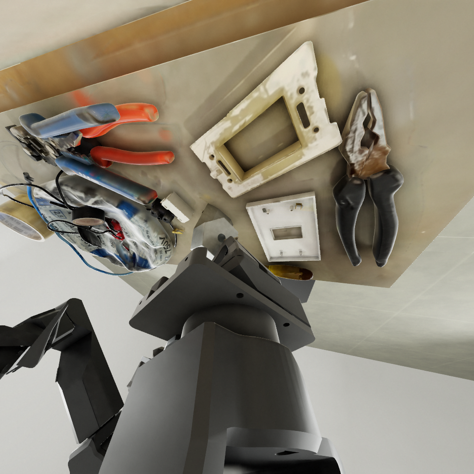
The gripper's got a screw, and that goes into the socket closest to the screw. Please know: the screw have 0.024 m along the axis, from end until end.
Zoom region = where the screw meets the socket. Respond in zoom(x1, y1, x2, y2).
zoom(180, 190, 280, 290)
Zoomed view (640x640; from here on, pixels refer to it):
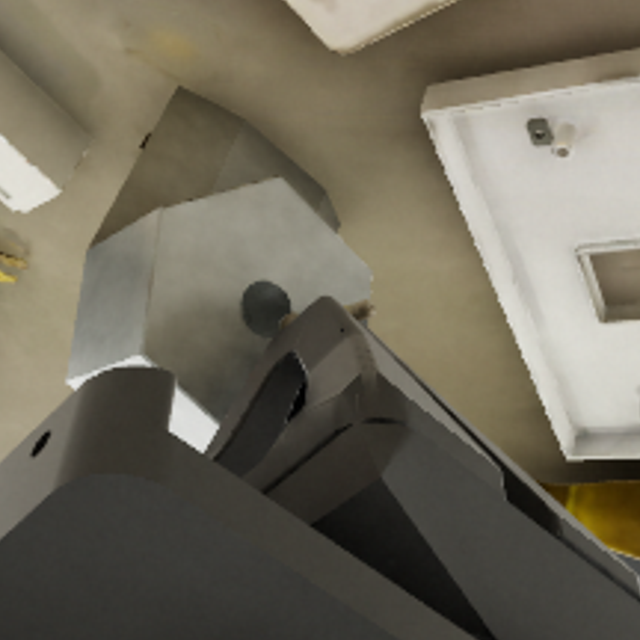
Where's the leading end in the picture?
(290, 331)
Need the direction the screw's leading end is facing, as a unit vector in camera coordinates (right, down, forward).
[-0.59, 0.18, 0.79]
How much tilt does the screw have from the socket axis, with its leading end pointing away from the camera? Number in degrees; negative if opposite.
0
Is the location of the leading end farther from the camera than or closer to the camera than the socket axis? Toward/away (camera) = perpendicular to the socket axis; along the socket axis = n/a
farther
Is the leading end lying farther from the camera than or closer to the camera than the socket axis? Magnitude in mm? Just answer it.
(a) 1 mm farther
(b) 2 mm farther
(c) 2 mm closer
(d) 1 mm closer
b
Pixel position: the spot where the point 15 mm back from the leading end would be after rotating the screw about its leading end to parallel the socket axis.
(337, 316)
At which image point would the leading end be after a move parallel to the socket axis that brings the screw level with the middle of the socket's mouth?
(286, 332)
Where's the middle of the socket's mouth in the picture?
(266, 309)
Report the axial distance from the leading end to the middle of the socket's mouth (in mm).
2
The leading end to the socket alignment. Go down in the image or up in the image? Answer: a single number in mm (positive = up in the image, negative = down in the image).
5
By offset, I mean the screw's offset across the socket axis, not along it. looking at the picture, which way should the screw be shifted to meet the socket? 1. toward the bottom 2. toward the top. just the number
2
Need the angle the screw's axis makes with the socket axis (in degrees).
1
